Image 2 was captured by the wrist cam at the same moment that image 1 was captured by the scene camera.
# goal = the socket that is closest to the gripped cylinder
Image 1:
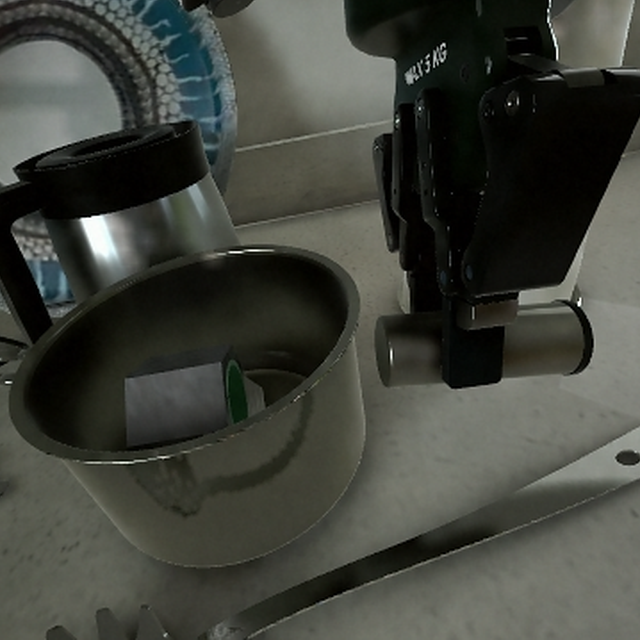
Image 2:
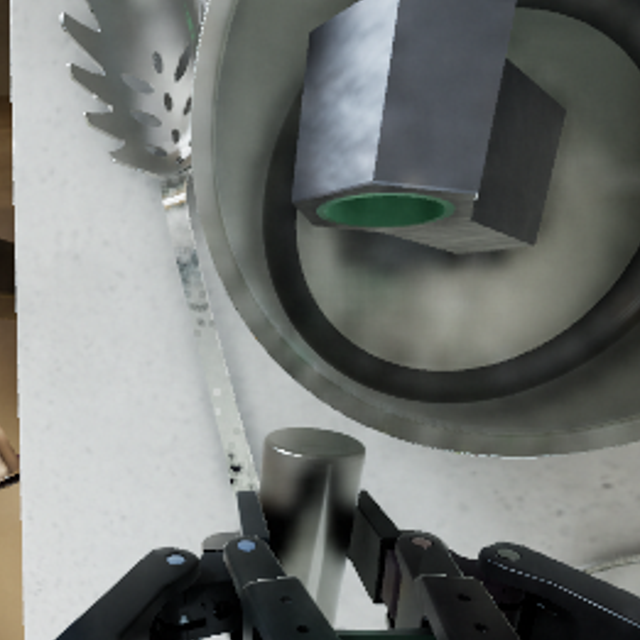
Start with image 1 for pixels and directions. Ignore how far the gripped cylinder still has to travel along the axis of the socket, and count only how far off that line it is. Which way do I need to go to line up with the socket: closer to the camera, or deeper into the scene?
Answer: Deeper into the scene.
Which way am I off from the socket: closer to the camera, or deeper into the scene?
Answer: Closer to the camera.
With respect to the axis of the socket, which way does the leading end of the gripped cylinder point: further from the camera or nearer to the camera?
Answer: Nearer
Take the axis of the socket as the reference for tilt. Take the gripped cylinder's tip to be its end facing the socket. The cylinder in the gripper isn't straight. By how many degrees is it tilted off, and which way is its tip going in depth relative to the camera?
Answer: 4°, tip toward the camera
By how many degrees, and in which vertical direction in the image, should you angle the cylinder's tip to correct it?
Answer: 5° down
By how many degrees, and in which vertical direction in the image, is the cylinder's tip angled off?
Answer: 5° up
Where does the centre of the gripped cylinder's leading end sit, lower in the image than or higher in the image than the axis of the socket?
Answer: Higher
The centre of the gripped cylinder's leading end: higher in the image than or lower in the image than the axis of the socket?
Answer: Higher
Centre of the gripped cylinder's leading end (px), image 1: (381, 351)
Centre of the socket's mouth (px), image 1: (238, 400)
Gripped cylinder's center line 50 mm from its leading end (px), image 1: (495, 342)
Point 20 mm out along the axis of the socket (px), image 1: (278, 393)
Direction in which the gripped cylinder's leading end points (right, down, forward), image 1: [-1.00, 0.08, -0.02]
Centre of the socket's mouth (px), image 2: (382, 212)
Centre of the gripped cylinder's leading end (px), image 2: (314, 440)
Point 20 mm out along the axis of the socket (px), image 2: (372, 280)
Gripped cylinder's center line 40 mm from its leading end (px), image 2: (299, 551)
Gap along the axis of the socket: 69.9 mm
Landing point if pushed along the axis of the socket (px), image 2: (348, 189)
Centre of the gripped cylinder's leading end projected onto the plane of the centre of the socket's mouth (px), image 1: (222, 379)
